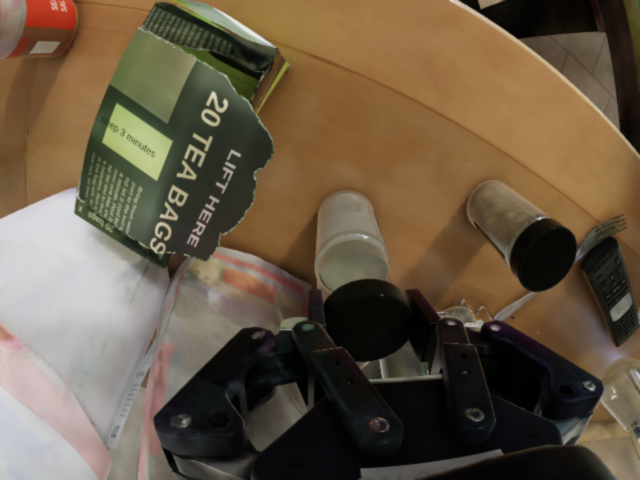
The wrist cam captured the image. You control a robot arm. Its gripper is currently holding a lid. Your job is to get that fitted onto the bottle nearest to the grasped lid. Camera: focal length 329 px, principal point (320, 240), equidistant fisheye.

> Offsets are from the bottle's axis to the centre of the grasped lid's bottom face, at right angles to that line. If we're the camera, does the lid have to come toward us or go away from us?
toward us
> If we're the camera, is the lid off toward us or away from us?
away from us
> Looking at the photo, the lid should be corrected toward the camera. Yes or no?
Yes
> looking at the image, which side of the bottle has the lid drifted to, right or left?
right
